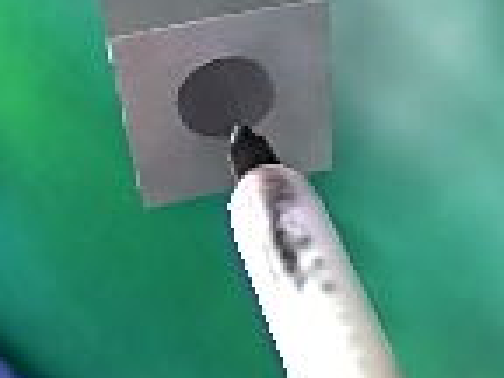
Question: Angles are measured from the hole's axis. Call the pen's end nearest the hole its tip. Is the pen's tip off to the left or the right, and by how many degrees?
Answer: The left, 3.5°
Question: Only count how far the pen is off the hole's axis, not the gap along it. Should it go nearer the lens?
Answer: Yes
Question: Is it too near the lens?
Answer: No
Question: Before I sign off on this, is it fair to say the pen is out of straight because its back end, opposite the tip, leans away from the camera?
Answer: Yes
